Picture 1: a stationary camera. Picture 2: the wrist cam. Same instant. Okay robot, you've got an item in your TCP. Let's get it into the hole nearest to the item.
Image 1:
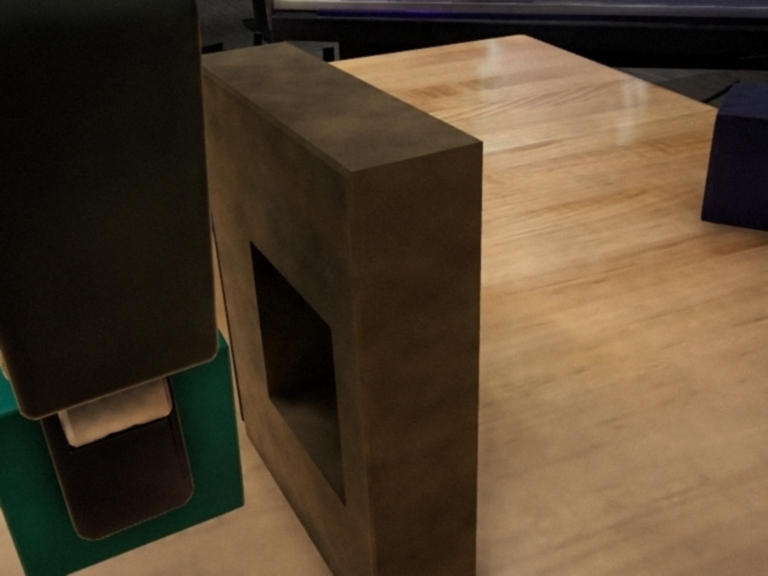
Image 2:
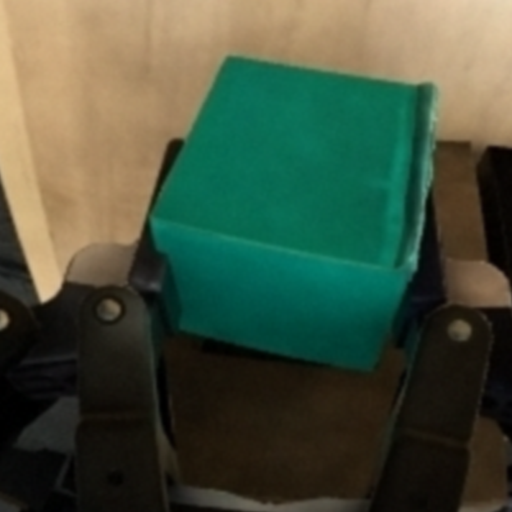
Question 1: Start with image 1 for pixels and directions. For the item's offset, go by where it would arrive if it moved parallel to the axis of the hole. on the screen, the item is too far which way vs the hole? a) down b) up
b
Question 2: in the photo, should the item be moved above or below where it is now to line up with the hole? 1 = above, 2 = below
2
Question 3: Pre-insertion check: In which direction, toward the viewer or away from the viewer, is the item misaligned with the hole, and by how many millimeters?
Toward the viewer, 5 mm
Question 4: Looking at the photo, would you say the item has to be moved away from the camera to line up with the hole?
Yes
